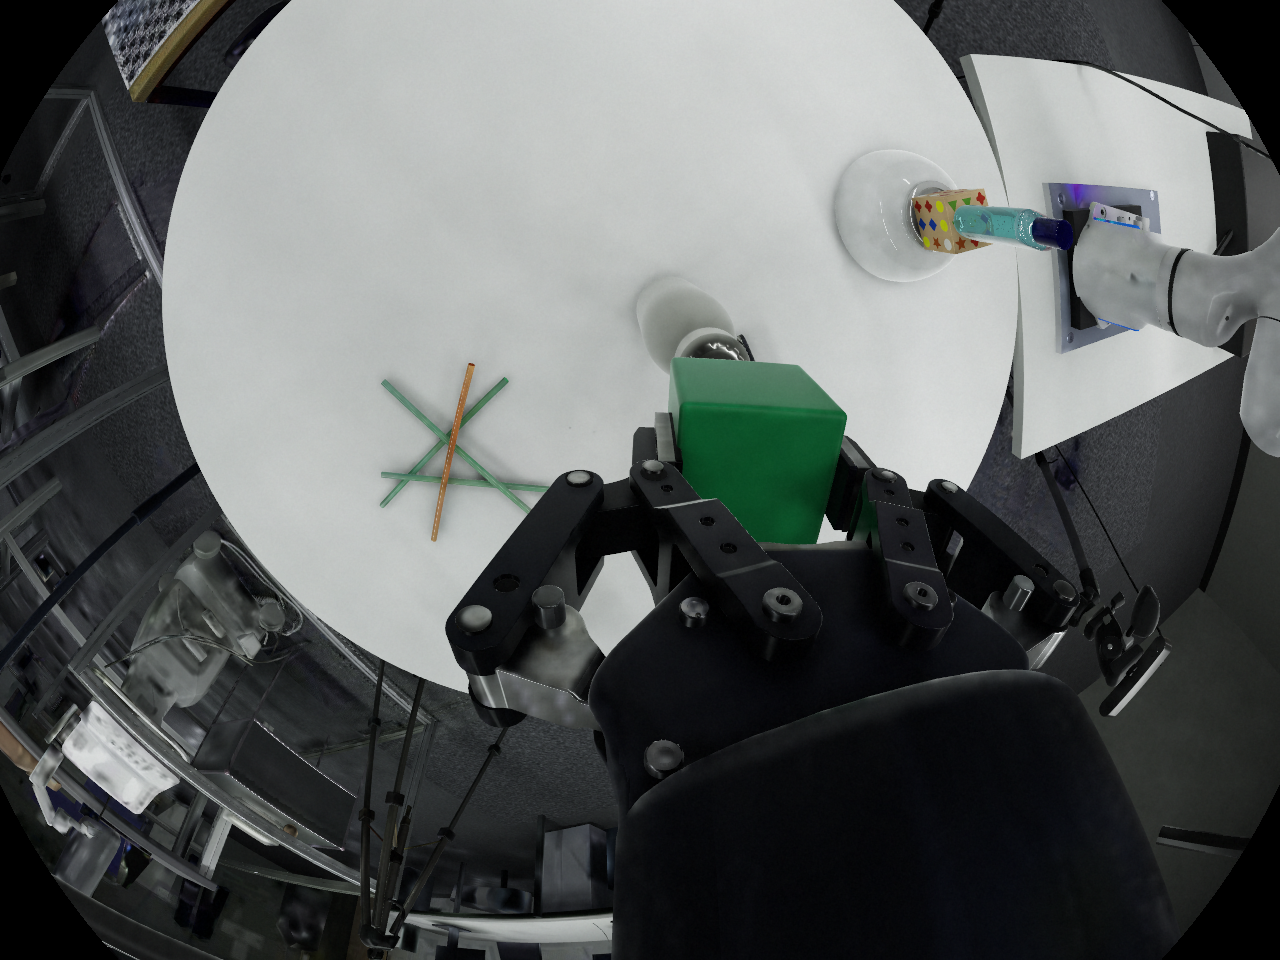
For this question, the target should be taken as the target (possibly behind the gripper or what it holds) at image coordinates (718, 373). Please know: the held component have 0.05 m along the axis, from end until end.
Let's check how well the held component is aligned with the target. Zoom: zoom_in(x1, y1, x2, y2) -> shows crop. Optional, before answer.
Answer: zoom_in(580, 300, 860, 580)
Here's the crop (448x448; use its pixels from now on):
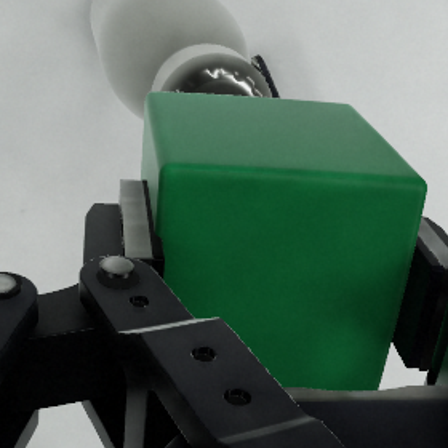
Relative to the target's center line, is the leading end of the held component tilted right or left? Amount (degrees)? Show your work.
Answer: Leading end at [240, 194]
50 mm back along its center line: [283, 299]
If it were straight, that would be at [298, 293]
The difference has a component of 14.4 px left
At about 5.12 px/mm, that's 14.4 / 5.12 = 2.8 mm
Its back end leans asin(2.8 / 50) = 3° that way, so its leading end points right
So: Right, 3 deg
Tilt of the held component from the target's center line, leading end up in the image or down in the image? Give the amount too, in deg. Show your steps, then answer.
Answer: Leading end at [240, 194]
50 mm back along its center line: [283, 299]
If it were straight, that would be at [298, 293]
The difference has a component of 6.3 px down in the image
At about 4.78 px/mm, that's 6.3 / 4.78 = 1.3 mm
Its back end leans asin(1.3 / 50) = 1° that way, so its leading end points up in the image
So: Up, 1 deg
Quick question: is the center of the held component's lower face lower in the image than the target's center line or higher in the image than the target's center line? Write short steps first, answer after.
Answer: Leading end at [240, 194], target at [220, 118]
Gap along the axis ≈ 87.1 mm
Pushed straight on, it lands at [184, 102]
Its miss has a component of 15.7 px up in the image
Scale that way ≈ 2.77 px/mm
Offset = 15.7 / 2.77 = 5.7 mm
So: Higher
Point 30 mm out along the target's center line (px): [239, 144]
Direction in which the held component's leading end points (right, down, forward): [0.01, -0.50, 0.87]
